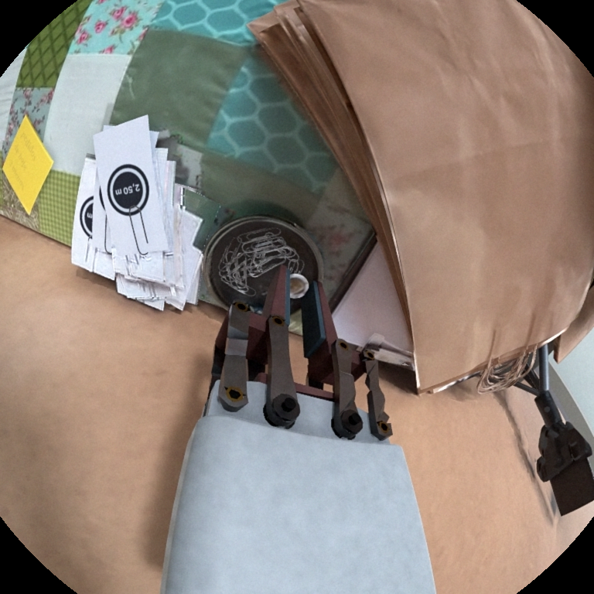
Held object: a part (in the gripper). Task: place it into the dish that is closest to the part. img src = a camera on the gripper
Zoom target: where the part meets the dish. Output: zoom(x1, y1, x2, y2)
zoom(120, 130, 390, 400)
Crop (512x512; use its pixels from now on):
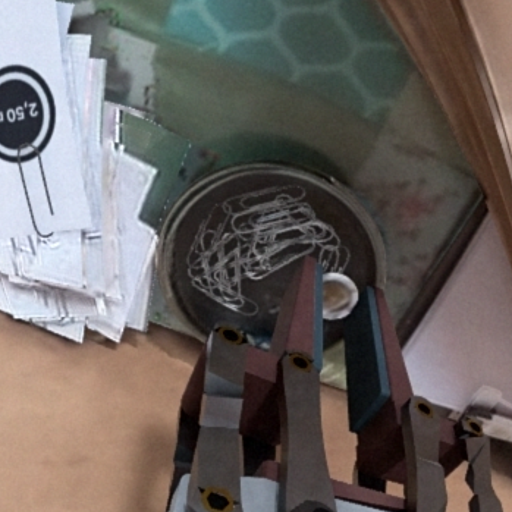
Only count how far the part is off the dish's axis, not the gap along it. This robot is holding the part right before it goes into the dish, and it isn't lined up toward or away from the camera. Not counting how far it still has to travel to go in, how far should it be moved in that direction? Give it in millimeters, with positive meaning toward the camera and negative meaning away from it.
+5.1 mm
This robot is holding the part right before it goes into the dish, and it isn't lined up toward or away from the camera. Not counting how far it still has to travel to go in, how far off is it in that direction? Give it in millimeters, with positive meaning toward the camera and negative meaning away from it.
-5.1 mm
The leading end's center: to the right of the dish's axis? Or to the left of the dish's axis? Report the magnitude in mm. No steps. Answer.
right, 24.7 mm
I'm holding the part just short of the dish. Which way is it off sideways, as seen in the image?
Right.
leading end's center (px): (332, 295)
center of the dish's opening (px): (269, 275)
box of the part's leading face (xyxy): [306, 272, 357, 316]
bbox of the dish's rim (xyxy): [161, 168, 380, 360]
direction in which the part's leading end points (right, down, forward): [-0.02, -0.56, 0.83]
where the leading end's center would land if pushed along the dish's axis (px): (331, 290)
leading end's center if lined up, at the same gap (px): (268, 279)
